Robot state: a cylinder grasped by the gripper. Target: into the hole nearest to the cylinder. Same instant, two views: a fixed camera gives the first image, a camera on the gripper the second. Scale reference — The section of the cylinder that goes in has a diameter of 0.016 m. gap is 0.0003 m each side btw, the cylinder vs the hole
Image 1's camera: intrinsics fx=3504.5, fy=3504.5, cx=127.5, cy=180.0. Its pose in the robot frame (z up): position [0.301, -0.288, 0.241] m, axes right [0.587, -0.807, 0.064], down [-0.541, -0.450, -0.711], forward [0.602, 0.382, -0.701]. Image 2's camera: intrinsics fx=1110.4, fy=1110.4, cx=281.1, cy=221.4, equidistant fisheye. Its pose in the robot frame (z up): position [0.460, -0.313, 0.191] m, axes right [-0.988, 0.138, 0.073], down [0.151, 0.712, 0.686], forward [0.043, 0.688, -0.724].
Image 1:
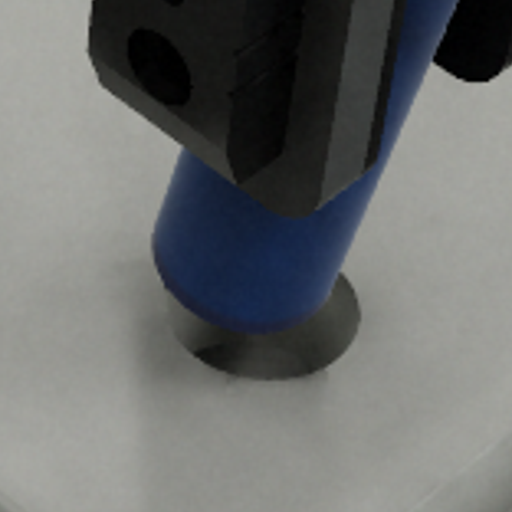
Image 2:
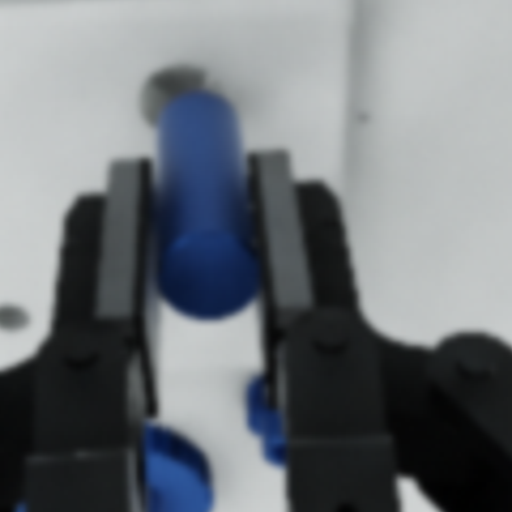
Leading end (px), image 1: (242, 257)
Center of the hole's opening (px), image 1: (262, 306)
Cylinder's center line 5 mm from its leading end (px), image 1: (256, 224)
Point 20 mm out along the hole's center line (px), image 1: (284, 140)
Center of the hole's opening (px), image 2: (182, 102)
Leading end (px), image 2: (198, 128)
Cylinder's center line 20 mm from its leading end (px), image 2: (201, 180)
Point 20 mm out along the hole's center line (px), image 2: (182, 169)
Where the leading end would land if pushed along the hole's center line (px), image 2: (197, 103)
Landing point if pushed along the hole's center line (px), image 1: (234, 320)
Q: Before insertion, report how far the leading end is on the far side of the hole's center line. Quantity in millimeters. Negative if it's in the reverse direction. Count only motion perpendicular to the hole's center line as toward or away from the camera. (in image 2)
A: +0.4
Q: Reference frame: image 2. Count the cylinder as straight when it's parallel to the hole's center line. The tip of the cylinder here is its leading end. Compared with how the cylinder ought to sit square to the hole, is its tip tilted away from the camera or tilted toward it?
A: Away from the camera
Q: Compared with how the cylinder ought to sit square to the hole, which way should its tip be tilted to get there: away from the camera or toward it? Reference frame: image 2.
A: Toward it
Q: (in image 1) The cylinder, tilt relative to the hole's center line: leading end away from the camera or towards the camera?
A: Away
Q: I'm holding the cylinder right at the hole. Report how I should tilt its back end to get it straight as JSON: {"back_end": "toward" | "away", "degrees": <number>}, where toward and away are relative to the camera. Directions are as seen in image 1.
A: {"back_end": "away", "degrees": 8}
